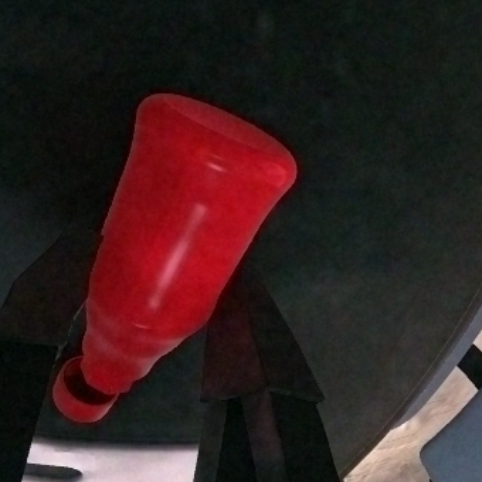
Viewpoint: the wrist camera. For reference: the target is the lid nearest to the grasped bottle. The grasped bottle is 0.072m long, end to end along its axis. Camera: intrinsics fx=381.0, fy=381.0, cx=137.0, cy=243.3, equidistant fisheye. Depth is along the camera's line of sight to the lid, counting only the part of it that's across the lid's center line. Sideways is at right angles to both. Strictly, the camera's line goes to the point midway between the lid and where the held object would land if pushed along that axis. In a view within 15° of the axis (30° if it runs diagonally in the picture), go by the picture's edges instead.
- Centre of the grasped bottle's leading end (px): (108, 371)
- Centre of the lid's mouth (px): (90, 380)
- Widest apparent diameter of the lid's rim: 54 px
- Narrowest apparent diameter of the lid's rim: 42 px
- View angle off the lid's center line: 37°
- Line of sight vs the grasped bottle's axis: 39°
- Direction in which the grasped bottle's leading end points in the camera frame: [-0.33, 0.79, 0.52]
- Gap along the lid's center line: 18 mm
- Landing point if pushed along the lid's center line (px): (89, 401)
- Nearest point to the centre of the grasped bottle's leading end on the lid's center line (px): (109, 349)
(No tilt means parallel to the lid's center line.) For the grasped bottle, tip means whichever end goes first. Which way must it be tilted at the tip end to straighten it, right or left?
left
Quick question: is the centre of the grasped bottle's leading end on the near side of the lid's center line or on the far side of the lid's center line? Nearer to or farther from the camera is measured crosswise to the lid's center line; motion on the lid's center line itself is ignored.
Near side
